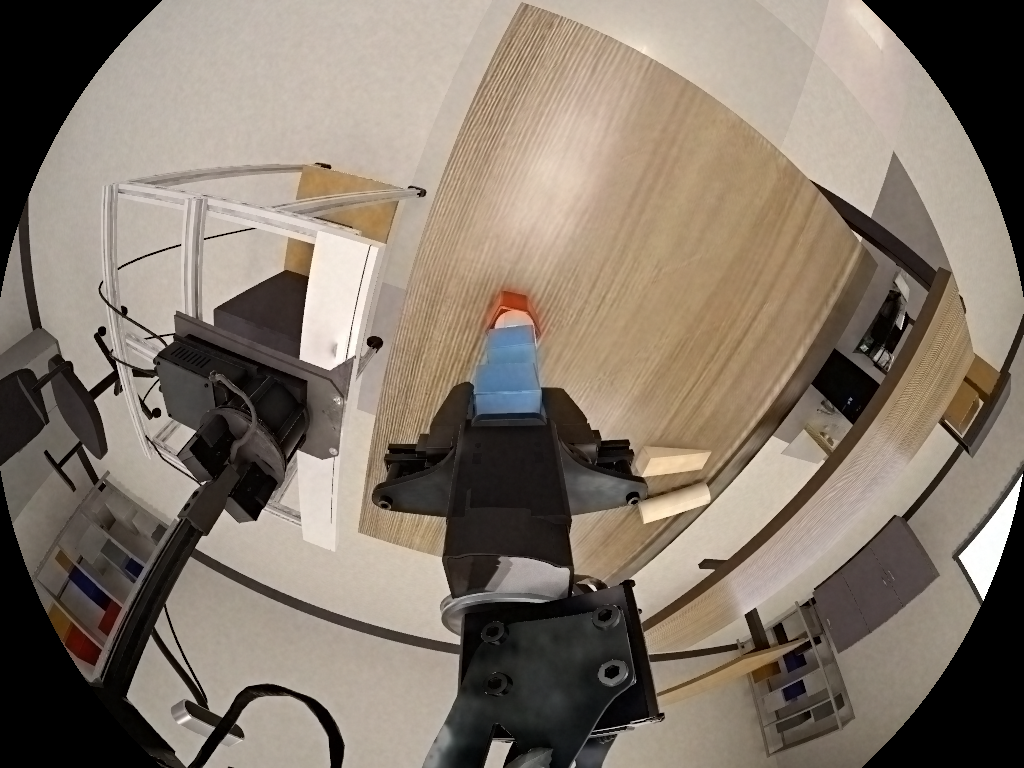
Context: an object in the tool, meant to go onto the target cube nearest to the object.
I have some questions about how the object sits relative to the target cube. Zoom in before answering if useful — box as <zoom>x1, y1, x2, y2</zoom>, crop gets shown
<zoom>450, 320, 560, 430</zoom>
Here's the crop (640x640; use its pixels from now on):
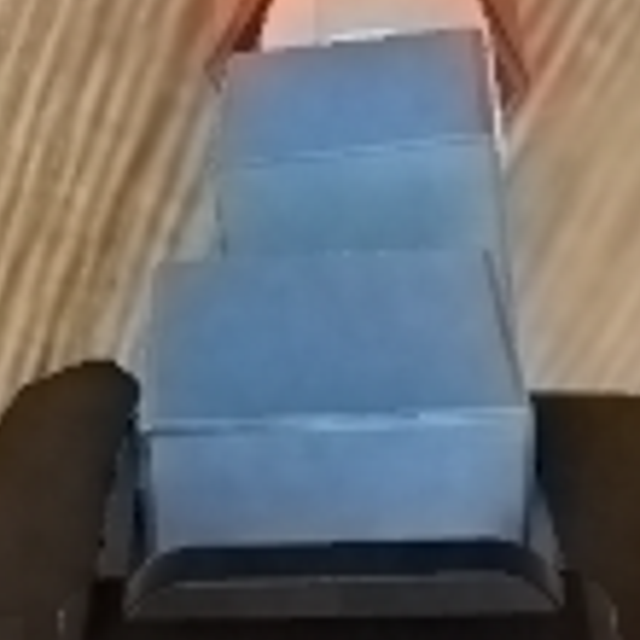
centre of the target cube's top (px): (369, 282)
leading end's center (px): (328, 401)
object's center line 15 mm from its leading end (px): (335, 490)
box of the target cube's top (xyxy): [204, 133, 525, 421]
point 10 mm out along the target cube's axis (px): (369, 333)
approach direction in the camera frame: [0.01, -0.52, 0.86]
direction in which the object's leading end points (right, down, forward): [-0.05, -0.48, 0.87]
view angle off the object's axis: 30 degrees
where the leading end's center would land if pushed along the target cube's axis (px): (333, 268)
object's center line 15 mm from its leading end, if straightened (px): (325, 496)
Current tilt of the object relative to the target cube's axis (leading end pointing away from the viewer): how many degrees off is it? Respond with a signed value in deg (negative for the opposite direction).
2
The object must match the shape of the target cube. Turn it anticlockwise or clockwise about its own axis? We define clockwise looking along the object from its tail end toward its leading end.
anticlockwise
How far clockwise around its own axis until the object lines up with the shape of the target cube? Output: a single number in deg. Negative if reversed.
-7
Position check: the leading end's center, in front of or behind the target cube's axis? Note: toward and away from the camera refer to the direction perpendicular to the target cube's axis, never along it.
in front
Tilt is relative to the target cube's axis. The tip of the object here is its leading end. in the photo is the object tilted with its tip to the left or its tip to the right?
left
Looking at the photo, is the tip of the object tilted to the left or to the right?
To the left.
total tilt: 4 degrees
